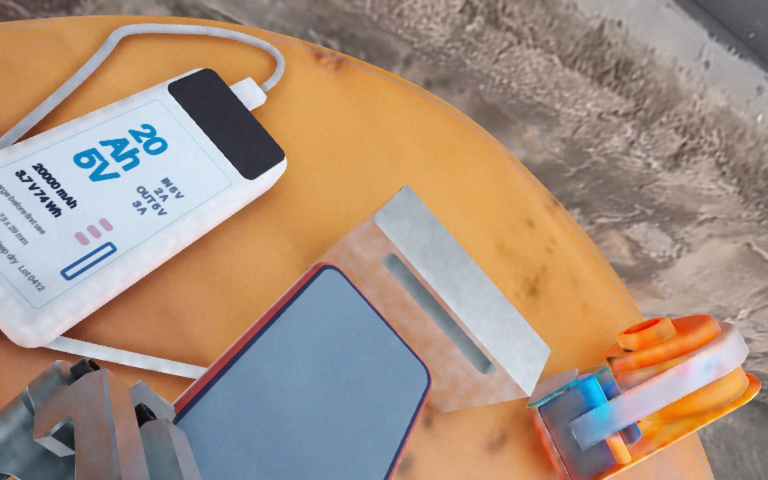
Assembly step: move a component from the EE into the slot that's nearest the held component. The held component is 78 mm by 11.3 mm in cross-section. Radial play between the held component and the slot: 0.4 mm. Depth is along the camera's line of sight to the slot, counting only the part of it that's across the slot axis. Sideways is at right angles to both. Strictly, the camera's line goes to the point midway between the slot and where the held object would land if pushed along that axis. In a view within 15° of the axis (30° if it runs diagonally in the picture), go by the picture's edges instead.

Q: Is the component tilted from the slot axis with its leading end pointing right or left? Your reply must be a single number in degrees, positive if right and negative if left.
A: -4
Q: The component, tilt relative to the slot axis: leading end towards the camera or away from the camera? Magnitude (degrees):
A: Away, 14°
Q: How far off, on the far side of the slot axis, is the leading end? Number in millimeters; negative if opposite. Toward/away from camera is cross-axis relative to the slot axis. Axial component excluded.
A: -0.2
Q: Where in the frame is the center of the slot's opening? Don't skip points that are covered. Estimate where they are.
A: (439, 315)
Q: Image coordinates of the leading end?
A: (377, 319)
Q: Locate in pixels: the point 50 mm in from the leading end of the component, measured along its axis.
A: (327, 393)
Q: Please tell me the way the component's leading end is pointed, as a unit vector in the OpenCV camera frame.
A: [0.38, -0.44, 0.81]
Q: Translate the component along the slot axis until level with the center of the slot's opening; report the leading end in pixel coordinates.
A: (403, 287)
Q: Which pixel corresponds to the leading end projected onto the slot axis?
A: (415, 349)
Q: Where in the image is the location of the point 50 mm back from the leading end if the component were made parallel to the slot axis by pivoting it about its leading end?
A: (311, 400)
